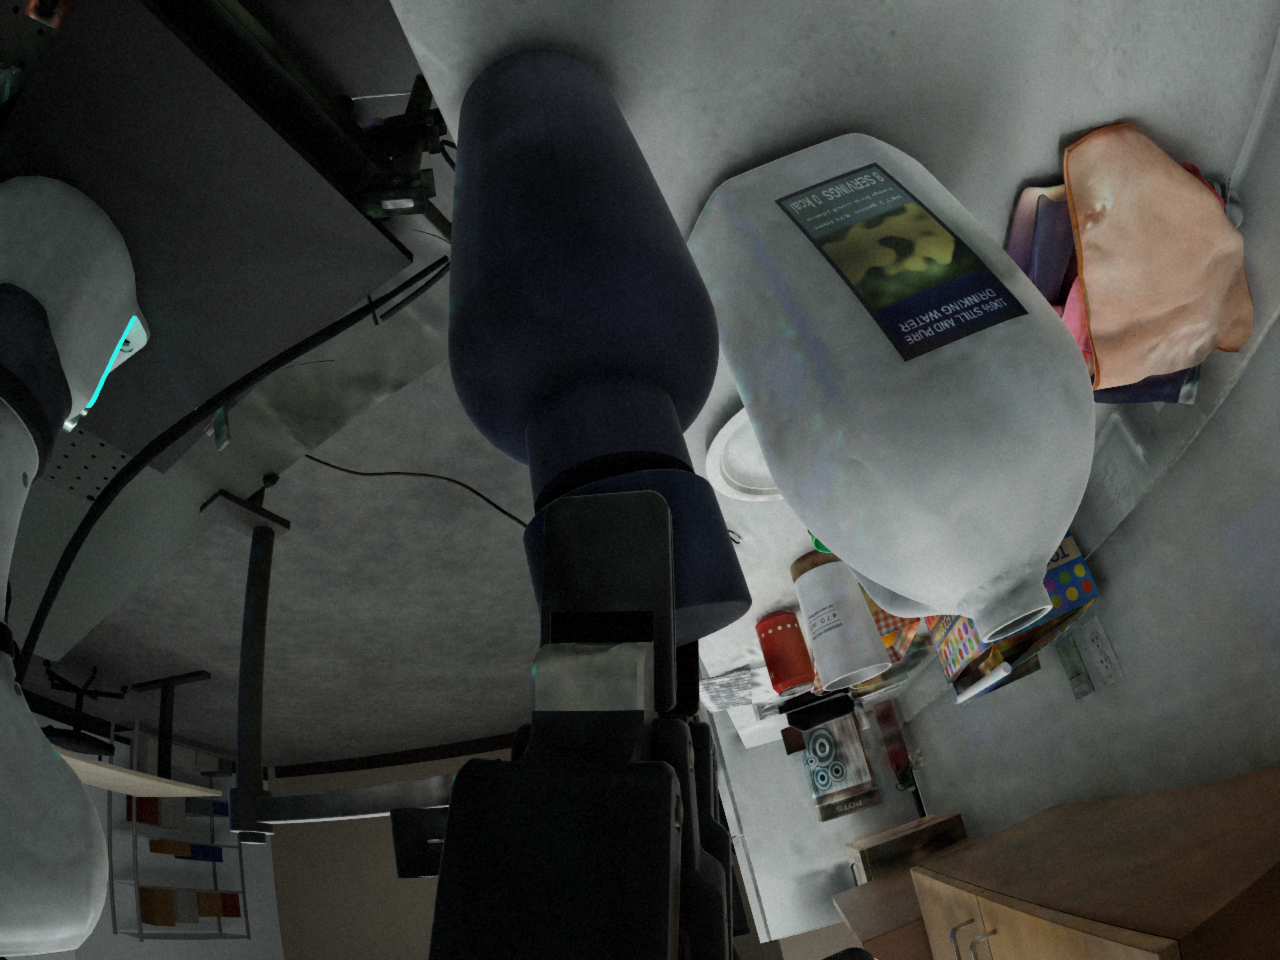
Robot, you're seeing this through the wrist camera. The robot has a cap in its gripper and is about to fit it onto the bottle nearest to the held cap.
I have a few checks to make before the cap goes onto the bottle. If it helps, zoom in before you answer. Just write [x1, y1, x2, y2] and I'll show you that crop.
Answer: [400, 290, 720, 610]
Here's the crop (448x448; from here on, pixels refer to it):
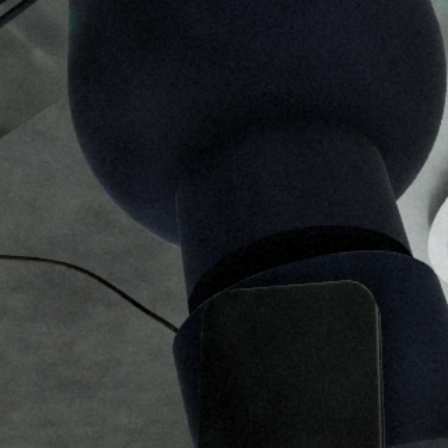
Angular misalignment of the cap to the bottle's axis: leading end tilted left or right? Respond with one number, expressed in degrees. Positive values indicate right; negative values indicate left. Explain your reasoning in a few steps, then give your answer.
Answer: Leading end at (306, 318)
10 mm back along its center line: (323, 377)
If it were straight, that would be at (318, 375)
The difference has a component of 3.8 px right
At about 6.71 px/mm, that's 3.8 / 6.71 = 0.6 mm
Its rear end leans asin(0.6 / 10) = 3° that way, so its leading end points left
Answer: -3
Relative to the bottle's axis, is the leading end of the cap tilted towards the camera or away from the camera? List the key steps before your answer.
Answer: If it were straight, the cap would be seen about 60° from end-on
It's seen about 68° from end-on
Its rear end leans 68 - 60 = 8° away from the camera, so its leading end points towards the camera
Answer: Towards
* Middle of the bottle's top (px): (304, 296)
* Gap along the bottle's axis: 4.1 mm
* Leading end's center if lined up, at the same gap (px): (308, 318)
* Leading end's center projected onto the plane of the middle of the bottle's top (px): (301, 295)
